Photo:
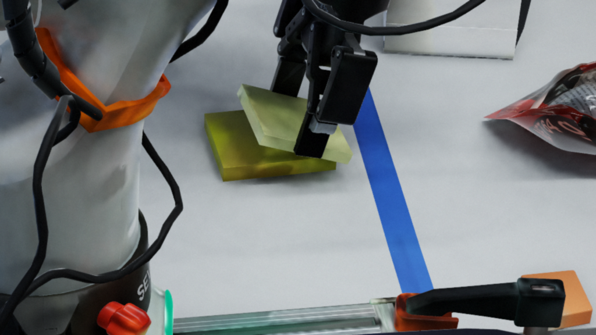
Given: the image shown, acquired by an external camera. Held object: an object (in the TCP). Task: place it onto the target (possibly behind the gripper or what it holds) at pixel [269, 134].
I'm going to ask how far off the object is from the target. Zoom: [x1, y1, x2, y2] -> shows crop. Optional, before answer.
[190, 20, 460, 290]
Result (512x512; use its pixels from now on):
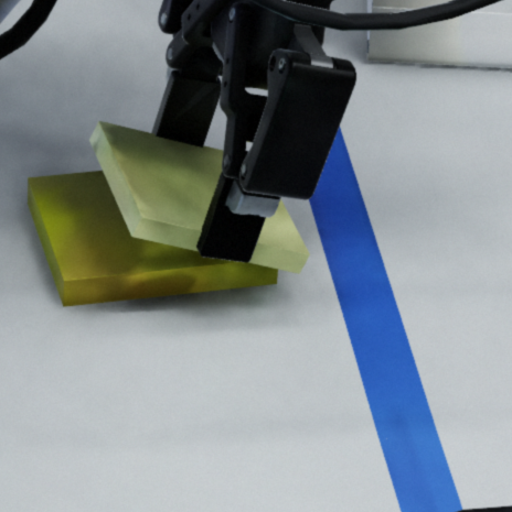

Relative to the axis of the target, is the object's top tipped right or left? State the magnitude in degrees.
20 degrees right

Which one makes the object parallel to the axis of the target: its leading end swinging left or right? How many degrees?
20 degrees right

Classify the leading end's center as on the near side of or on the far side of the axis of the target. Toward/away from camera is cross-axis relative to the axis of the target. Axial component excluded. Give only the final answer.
Near side

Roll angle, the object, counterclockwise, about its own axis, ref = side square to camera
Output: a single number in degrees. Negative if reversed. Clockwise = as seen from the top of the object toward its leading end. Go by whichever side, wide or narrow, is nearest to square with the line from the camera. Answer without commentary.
+26

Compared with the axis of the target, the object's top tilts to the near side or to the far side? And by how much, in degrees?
8 degrees to the far side

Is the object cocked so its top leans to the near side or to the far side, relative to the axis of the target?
Far side

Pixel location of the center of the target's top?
(151, 216)

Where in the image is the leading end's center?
(193, 206)

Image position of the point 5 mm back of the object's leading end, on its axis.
(197, 196)

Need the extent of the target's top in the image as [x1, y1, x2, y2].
[26, 156, 280, 280]

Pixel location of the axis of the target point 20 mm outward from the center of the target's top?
(152, 177)

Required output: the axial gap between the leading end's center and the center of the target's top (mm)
16.9

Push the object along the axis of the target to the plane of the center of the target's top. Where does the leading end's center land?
(191, 240)
